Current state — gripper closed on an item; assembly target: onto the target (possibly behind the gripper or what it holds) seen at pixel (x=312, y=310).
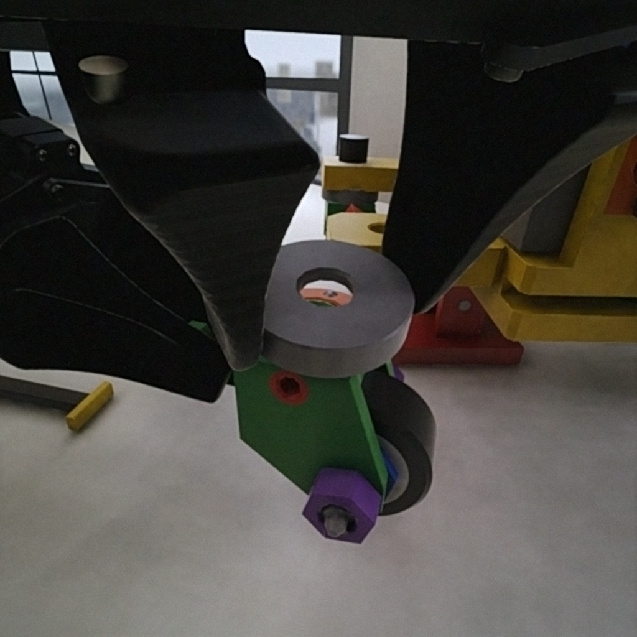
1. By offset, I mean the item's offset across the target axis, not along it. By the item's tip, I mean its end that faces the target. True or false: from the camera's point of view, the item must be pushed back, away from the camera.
True

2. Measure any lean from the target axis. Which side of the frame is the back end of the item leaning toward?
Right

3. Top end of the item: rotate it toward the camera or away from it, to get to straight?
Away

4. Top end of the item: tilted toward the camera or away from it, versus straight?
Toward

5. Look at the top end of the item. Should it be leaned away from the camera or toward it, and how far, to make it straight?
Away from the camera, 13.2 degrees

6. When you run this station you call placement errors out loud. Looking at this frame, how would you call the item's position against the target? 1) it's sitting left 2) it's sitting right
2

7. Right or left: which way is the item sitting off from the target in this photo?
right
